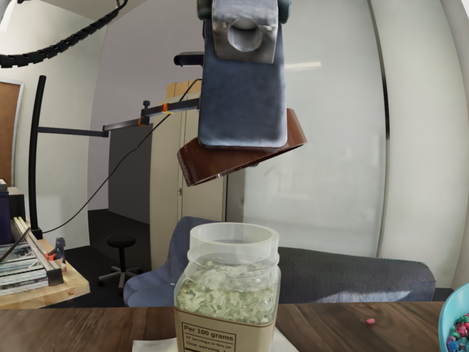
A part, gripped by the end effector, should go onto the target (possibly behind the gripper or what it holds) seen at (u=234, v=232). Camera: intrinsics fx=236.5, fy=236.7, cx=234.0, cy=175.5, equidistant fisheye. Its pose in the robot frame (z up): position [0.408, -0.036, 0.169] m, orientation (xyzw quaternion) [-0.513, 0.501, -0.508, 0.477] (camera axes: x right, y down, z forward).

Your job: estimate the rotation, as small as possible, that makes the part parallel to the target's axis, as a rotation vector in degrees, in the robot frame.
[23, -2, 0]
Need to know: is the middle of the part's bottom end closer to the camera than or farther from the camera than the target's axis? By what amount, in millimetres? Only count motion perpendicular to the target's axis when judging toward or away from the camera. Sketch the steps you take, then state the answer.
Bottom at (248, 165), target at (234, 232)
Gap along the axis ≈ 28.2 mm
Pushed straight on, it lands at (244, 243)
Its miss has a component of 10.3 px closer to the camera
Scale that way ≈ 0.71 px/mm
Offset = 10.3 / 0.71 = 14.5 mm
So: 14.5 mm closer
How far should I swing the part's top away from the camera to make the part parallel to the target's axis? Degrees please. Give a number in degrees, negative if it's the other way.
-1
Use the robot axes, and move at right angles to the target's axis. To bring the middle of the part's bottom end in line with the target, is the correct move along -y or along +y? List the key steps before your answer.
Move right ≈ -4.0 mm, along [-0.05, -1.00, 0.00]
Move farther from the camera ≈ 14.5 mm, along [1.00, -0.05, 0.00]
y: -4.0 × -1.0 + 14.5 × -0.05 = 3.3 mm
So: +y
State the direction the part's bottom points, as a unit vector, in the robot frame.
[-0.04, -0.39, -0.92]
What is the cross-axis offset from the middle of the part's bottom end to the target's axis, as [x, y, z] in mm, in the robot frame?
[14.7, 3.3, 0.0]
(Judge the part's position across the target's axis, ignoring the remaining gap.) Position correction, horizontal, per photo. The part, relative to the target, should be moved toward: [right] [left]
Left
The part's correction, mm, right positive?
-4.0 mm
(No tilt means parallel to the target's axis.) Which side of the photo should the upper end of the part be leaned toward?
The right.
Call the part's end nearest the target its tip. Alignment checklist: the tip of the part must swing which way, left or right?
left
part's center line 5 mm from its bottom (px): (243, 152)
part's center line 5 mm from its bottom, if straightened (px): (248, 151)
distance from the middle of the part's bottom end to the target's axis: 15.1 mm
